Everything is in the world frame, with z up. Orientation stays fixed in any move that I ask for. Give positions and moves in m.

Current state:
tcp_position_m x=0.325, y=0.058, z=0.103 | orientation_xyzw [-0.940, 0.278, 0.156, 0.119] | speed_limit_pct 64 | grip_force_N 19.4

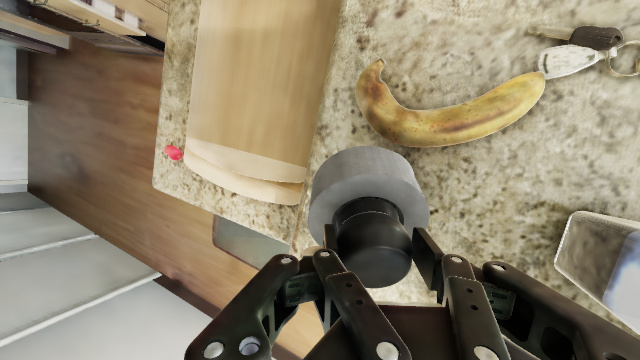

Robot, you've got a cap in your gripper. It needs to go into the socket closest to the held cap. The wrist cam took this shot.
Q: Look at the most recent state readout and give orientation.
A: [-0.940, 0.278, 0.156, 0.119]
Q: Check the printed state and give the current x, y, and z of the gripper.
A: x=0.325, y=0.058, z=0.103
